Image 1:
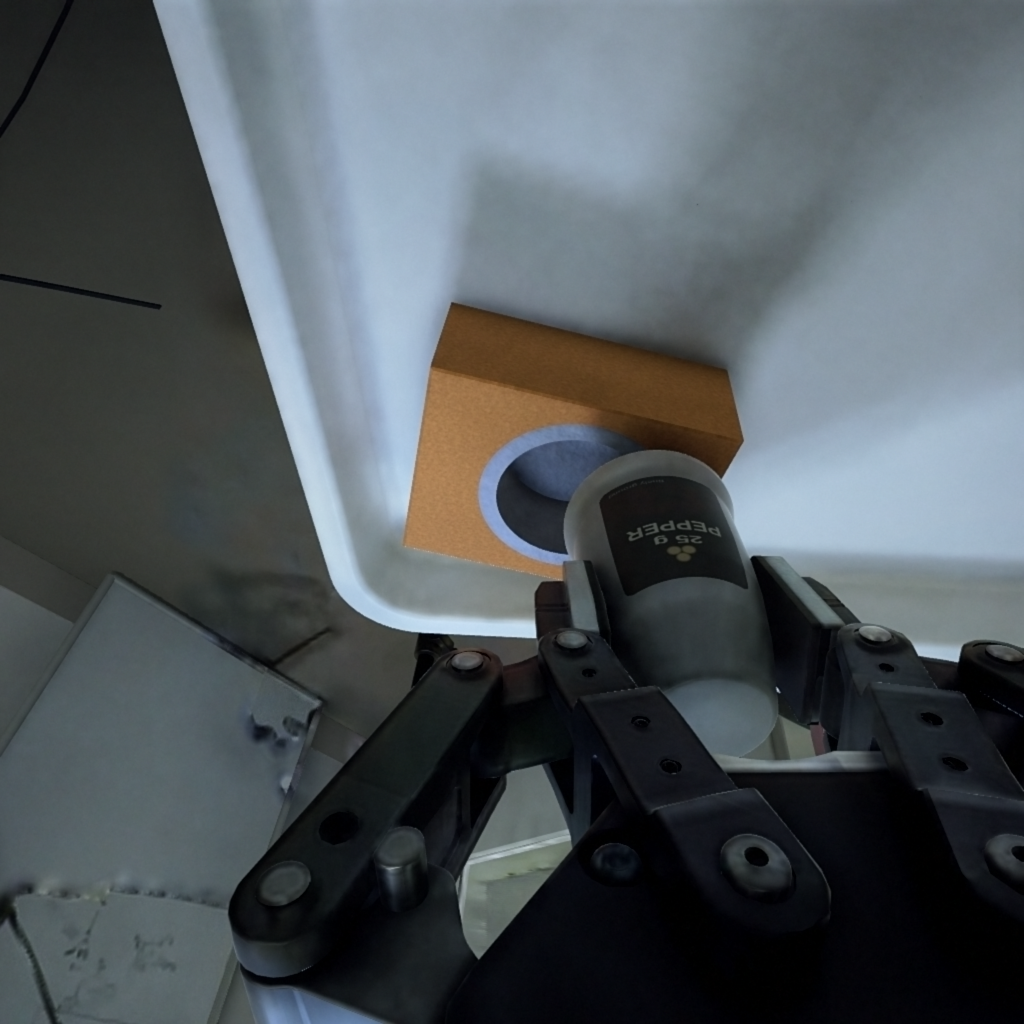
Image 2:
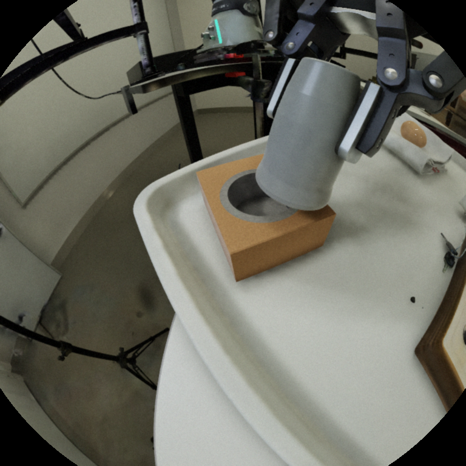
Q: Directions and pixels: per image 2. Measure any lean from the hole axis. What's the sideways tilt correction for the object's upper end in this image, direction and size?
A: Left, 11°
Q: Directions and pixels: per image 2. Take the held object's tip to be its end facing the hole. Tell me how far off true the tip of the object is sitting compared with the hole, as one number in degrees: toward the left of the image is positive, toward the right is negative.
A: 11°
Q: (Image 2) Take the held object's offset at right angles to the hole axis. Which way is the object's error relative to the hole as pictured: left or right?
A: Right
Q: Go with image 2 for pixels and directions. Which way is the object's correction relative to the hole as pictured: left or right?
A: Left
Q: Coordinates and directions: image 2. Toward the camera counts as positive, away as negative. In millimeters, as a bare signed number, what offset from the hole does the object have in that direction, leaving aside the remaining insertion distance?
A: 9.2
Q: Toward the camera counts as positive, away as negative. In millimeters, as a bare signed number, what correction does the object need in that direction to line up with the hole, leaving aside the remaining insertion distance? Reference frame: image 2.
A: -9.2
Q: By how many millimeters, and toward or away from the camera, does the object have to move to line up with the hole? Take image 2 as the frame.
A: 9.2 mm away from the camera.
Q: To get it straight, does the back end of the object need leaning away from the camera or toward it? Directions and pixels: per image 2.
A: Toward the camera
